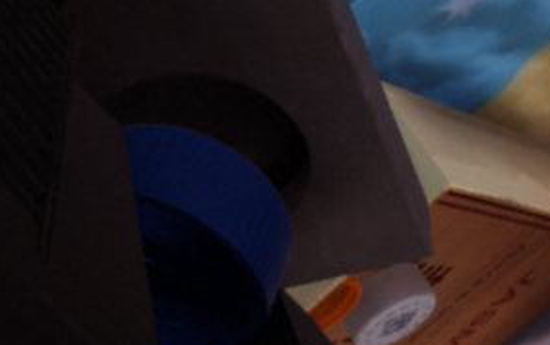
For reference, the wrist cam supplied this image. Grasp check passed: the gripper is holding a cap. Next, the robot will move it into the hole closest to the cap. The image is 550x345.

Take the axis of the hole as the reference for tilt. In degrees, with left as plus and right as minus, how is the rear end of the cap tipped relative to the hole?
+14°
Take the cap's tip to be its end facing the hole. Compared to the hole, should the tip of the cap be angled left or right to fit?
Left.
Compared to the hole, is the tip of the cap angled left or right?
Right.
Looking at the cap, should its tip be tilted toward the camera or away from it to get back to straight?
away
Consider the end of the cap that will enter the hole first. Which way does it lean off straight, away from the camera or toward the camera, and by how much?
Toward the camera, 7°
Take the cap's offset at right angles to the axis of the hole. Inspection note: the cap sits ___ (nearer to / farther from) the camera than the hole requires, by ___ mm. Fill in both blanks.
Nearer to, 2.1 mm
